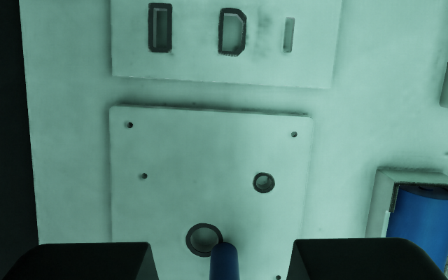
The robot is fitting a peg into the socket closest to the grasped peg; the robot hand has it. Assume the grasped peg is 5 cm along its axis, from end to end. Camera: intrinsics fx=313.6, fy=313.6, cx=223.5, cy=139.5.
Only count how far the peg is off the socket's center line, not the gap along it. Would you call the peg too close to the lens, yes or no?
No
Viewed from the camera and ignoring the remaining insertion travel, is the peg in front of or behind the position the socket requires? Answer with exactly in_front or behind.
behind
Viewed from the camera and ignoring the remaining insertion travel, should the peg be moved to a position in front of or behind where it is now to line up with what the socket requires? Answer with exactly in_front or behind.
in_front
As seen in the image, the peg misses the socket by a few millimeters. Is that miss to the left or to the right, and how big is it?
To the right, 12.0 mm
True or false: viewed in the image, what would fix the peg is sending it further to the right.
False
